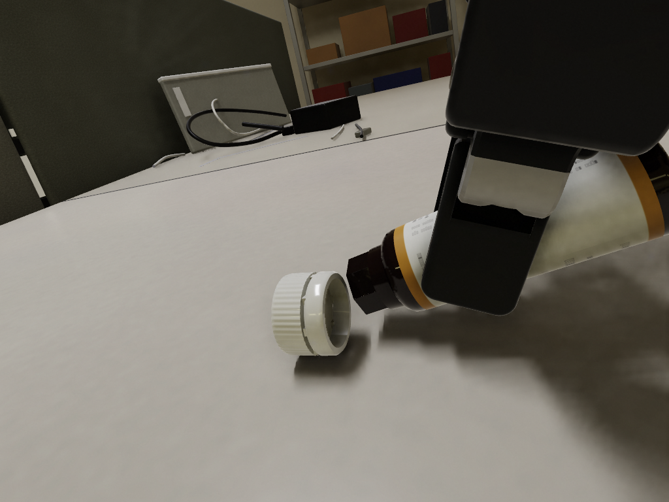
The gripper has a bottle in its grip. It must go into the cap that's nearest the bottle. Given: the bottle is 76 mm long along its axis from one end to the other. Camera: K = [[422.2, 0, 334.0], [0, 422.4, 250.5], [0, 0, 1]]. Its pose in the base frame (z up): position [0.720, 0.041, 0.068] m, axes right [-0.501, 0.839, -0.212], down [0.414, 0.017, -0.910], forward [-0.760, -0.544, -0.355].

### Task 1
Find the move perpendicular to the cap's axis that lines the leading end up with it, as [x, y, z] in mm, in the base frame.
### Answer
[12.8, 2.9, -0.8]

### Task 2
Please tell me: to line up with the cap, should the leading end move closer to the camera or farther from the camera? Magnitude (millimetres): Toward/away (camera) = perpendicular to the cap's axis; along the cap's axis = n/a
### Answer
11.0 mm closer

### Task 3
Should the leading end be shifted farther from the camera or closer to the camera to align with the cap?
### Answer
closer

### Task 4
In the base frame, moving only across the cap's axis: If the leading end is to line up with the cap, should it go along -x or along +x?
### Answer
+x

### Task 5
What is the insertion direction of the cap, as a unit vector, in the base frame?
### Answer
[0.22, -0.97, 0.00]

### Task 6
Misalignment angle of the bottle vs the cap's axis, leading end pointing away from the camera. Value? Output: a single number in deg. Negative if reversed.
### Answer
+7

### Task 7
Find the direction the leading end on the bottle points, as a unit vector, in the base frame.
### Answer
[0.25, -0.93, -0.29]

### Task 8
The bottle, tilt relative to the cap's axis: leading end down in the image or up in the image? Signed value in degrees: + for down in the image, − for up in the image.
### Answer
+15

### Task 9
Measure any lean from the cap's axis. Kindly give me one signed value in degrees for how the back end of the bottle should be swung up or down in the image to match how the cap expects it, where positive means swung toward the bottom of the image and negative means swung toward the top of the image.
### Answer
+15°

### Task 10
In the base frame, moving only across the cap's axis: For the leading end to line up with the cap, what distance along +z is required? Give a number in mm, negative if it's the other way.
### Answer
-0.8

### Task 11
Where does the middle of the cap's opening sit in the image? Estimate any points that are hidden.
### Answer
(337, 312)

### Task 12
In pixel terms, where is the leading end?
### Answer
(361, 286)

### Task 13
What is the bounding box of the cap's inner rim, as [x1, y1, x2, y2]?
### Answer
[324, 278, 349, 347]

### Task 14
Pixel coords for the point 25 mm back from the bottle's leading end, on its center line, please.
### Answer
(442, 257)

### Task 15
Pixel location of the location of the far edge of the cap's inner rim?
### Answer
(349, 311)

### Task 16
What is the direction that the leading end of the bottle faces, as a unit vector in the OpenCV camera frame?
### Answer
[-0.84, 0.35, 0.42]

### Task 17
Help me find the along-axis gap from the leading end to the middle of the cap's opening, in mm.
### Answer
3.6

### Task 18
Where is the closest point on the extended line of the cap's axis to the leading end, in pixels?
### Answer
(350, 312)

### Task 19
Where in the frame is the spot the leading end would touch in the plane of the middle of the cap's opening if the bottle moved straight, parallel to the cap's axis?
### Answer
(350, 286)
